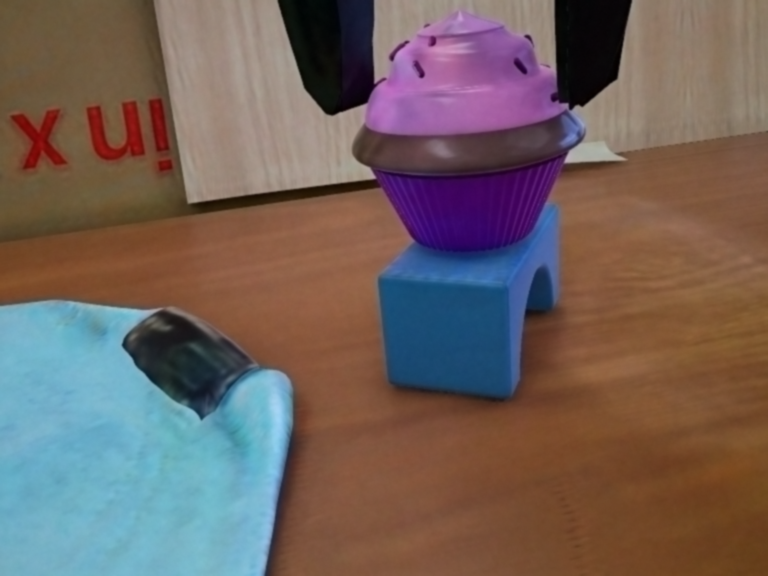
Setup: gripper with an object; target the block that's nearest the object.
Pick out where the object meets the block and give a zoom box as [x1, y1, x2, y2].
[230, 0, 640, 410]
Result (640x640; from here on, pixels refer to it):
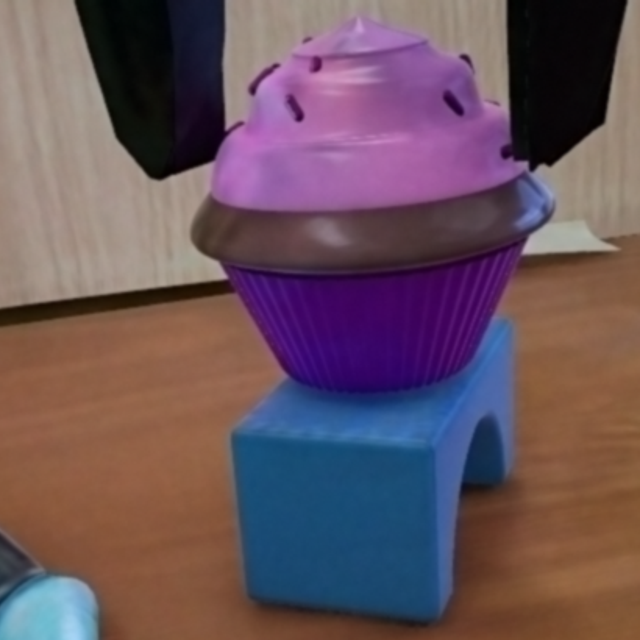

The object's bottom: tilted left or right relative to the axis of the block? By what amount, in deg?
Right, 1°

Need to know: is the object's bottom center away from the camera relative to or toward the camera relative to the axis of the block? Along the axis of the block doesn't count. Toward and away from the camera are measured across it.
Toward

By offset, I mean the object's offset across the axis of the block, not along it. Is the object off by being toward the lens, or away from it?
Toward the lens, 3.7 mm.
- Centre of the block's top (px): (384, 366)
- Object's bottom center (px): (377, 363)
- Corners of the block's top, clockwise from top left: (225, 430), (348, 310), (514, 314), (433, 444)
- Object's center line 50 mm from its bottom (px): (358, 30)
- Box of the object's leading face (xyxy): [281, 332, 476, 399]
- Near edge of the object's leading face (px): (379, 398)
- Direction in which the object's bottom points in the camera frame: [0.10, 0.91, 0.39]
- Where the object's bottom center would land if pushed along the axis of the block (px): (378, 374)
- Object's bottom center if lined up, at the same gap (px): (383, 355)
